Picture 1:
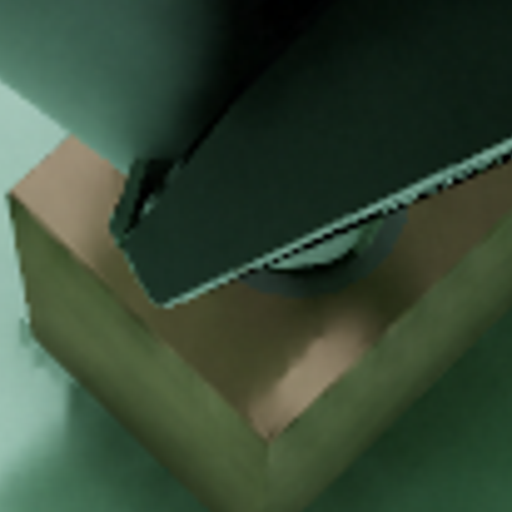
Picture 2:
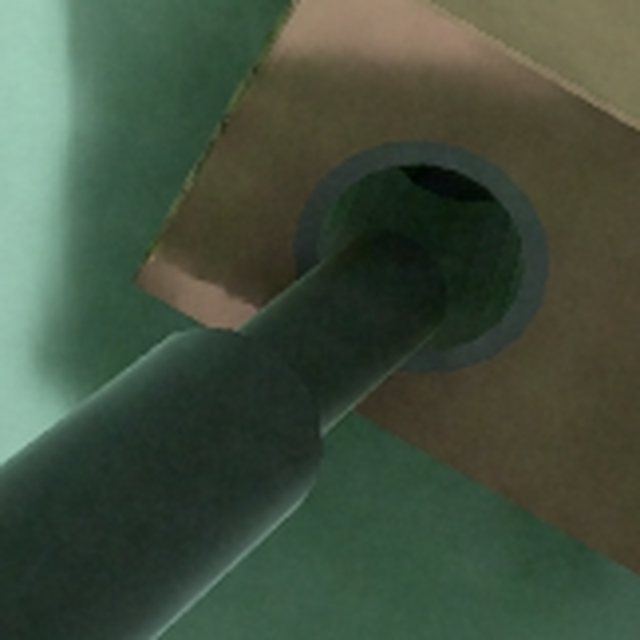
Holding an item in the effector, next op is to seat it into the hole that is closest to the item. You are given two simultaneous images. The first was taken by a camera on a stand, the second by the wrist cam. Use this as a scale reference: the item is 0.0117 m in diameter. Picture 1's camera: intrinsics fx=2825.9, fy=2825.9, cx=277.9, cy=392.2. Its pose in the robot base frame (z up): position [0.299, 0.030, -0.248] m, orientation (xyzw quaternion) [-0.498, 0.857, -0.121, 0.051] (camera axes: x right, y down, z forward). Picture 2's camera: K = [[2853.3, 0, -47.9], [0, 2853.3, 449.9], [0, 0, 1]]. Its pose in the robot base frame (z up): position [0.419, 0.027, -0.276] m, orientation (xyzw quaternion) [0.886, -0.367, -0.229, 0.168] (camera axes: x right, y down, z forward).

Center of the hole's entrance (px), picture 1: (298, 191)
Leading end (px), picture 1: (312, 209)
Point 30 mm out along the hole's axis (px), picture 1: (318, 27)
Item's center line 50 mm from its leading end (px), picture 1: (234, 115)
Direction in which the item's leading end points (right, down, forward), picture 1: [0.09, 0.03, 1.00]
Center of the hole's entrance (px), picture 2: (419, 259)
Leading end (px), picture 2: (393, 285)
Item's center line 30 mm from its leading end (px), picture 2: (169, 474)
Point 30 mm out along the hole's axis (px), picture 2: (337, 493)
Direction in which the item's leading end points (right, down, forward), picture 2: [0.52, -0.38, 0.77]
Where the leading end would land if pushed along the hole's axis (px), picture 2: (396, 277)
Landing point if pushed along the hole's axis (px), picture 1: (311, 215)
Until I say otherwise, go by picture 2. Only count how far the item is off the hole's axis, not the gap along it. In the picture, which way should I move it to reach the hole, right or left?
right
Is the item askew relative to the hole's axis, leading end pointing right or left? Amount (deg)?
Right, 15°
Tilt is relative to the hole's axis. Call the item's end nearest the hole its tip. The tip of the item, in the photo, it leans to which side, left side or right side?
right
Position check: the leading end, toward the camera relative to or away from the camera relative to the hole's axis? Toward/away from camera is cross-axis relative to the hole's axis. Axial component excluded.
Away
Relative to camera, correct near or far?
Near
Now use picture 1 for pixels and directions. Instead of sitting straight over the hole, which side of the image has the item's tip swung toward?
Right
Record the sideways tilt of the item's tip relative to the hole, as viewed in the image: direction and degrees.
Right, 5°
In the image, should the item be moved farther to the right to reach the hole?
No
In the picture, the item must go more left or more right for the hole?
More left
